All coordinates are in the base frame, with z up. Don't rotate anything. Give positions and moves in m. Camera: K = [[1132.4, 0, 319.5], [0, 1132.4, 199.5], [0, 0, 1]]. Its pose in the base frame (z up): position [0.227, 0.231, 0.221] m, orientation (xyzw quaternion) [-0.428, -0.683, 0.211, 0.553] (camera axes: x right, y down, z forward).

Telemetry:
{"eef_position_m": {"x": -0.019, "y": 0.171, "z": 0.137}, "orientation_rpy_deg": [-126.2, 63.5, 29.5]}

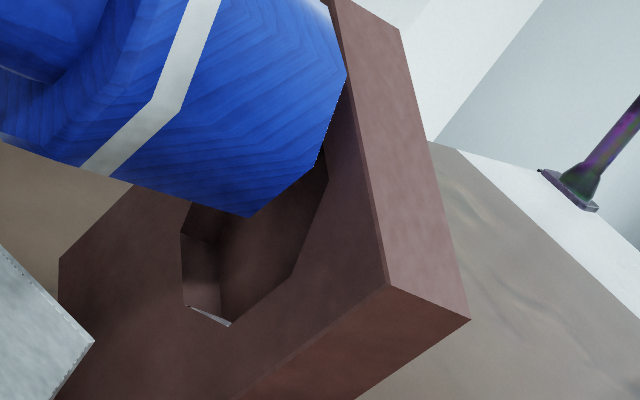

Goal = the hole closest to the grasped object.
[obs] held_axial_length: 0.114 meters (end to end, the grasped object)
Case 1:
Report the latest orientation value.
[-126.2, 63.5, 29.5]
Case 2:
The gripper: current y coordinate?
0.171 m
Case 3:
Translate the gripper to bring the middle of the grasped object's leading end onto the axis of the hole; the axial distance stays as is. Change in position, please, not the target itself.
{"x": 0.008, "y": 0.003, "z": -0.025}
